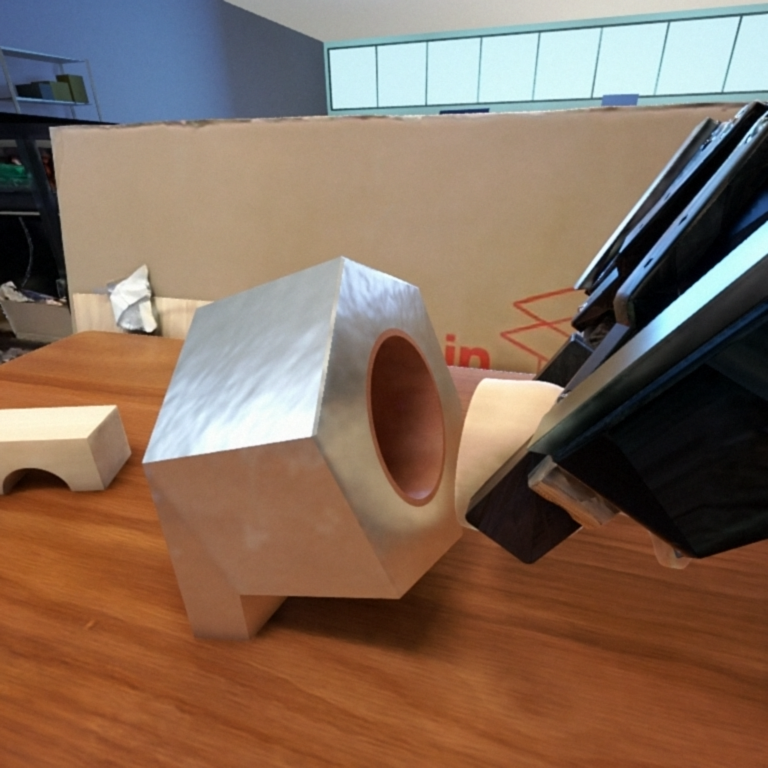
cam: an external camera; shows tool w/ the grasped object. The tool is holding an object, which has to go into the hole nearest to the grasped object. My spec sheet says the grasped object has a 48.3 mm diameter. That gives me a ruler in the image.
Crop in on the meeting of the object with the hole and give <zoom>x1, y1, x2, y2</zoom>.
<zoom>270, 250, 620, 600</zoom>
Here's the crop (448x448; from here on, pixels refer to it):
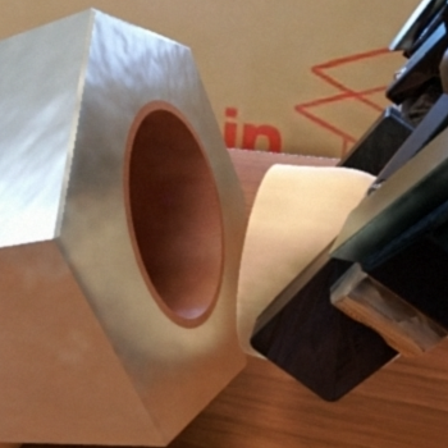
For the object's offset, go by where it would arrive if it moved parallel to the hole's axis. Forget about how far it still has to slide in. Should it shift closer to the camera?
Yes
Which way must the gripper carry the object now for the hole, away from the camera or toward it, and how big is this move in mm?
Toward the camera, 15.0 mm.
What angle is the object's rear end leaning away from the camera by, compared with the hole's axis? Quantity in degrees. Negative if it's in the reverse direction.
4.6
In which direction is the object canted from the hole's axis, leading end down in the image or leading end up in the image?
up
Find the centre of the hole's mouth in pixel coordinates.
(181, 211)
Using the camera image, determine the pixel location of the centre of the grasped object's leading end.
(262, 257)
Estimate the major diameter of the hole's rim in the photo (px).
211
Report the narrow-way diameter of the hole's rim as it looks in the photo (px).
87
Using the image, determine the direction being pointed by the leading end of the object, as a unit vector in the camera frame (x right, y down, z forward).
[-0.91, -0.13, 0.39]
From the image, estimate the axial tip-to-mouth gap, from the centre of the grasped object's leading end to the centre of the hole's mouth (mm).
13.1
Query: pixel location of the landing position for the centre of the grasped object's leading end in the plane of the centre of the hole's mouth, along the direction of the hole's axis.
(213, 263)
